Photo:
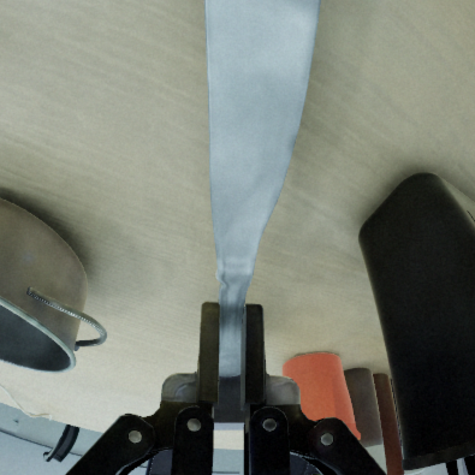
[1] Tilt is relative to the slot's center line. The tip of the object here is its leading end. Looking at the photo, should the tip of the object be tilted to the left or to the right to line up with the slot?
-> To the left.
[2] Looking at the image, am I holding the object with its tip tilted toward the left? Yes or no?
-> No
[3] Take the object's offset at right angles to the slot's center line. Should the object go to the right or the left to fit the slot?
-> It should go to the right.
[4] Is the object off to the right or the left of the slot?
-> It's off to the left.
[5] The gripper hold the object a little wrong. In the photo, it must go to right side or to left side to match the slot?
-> Right side
